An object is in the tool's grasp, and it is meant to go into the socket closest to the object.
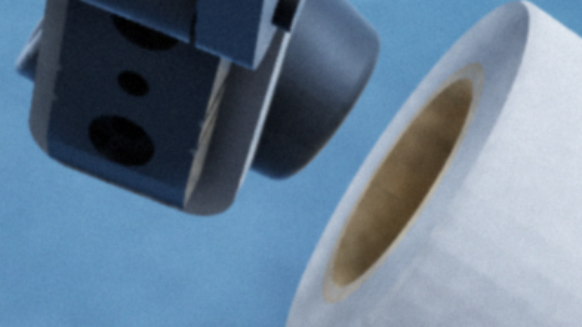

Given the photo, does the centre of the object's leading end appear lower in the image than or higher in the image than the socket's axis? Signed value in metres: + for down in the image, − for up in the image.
-0.0025

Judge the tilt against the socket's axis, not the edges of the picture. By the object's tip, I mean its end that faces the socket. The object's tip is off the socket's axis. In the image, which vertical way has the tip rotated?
Down

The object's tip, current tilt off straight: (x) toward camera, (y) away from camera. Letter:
y

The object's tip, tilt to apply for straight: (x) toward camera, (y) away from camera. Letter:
x

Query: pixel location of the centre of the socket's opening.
[400, 181]

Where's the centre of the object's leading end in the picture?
[331, 110]

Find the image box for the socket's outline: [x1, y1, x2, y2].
[332, 78, 473, 287]

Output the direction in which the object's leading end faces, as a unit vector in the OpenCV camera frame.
[0.78, 0.53, 0.33]

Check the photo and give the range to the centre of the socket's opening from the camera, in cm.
18.9 cm

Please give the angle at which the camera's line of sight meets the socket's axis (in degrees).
77

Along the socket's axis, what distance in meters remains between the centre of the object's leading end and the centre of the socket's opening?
0.0106 m

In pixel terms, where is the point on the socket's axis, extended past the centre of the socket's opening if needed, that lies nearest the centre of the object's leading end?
[322, 131]

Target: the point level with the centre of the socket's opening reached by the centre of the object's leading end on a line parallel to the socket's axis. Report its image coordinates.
[408, 160]
